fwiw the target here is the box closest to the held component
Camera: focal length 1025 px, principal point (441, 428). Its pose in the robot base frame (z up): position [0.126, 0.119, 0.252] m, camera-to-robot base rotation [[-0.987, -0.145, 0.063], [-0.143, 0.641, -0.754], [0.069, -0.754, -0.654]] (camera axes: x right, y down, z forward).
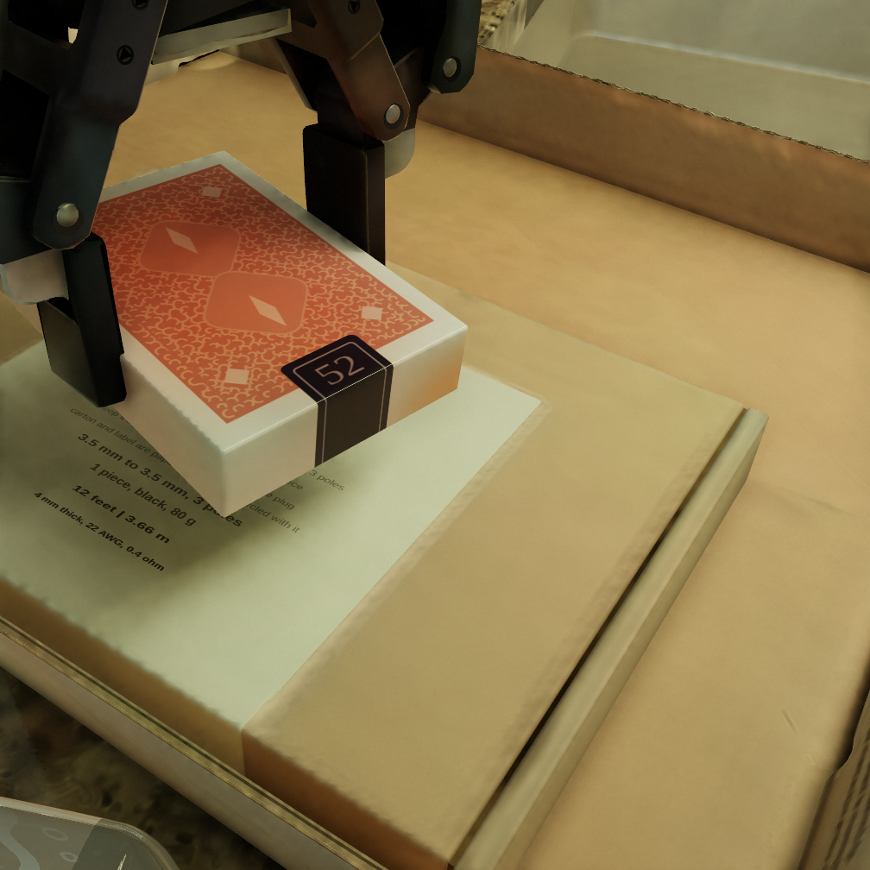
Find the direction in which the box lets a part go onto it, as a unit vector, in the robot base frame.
[0.00, 0.00, -1.00]
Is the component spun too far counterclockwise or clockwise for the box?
Clockwise
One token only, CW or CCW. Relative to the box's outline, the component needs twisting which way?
CCW
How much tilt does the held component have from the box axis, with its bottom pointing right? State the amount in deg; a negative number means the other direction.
-3
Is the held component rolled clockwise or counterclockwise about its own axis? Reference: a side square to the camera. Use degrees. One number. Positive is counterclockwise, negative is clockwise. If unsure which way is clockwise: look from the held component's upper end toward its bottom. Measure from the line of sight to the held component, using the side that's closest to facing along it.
+34
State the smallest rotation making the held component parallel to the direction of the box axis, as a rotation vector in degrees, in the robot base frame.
[2, 3, 0]
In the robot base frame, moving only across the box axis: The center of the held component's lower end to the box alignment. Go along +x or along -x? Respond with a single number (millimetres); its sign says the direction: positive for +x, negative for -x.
-2.2
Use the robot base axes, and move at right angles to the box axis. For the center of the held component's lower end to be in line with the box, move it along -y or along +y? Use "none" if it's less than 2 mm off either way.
-y
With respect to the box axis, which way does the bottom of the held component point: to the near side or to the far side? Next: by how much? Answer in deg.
Far side, 3°
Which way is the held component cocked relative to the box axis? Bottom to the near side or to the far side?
Far side
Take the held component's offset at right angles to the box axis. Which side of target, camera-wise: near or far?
Near.
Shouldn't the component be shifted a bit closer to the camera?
No
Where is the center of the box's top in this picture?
(259, 398)
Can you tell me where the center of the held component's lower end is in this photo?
(224, 339)
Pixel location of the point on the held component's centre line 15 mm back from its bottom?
(223, 287)
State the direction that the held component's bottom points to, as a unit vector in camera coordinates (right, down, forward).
[-0.12, 0.72, 0.68]
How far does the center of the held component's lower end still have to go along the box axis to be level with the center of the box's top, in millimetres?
31.2 mm
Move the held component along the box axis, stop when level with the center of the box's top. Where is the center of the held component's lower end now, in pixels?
(233, 438)
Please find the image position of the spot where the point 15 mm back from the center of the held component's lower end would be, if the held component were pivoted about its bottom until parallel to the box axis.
(219, 285)
